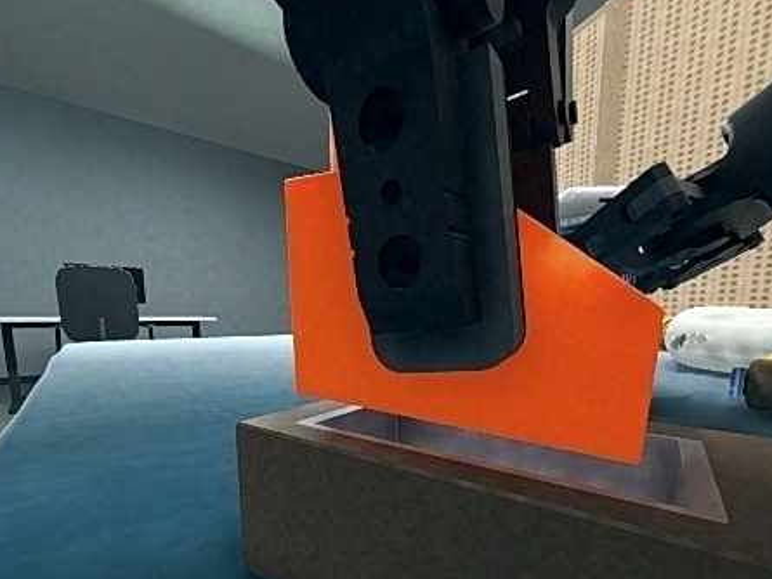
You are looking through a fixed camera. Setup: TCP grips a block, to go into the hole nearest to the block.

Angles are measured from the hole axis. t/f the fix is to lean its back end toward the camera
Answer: false

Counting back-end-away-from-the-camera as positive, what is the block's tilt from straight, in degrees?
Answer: -4 degrees

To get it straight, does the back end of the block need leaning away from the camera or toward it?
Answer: Away from the camera

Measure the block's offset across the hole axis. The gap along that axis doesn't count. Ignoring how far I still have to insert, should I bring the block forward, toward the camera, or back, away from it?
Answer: I should bring it forward.

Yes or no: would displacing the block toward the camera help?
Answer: Yes

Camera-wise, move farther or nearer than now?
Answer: Nearer

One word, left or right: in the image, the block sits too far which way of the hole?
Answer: left

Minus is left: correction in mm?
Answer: 5.0 mm
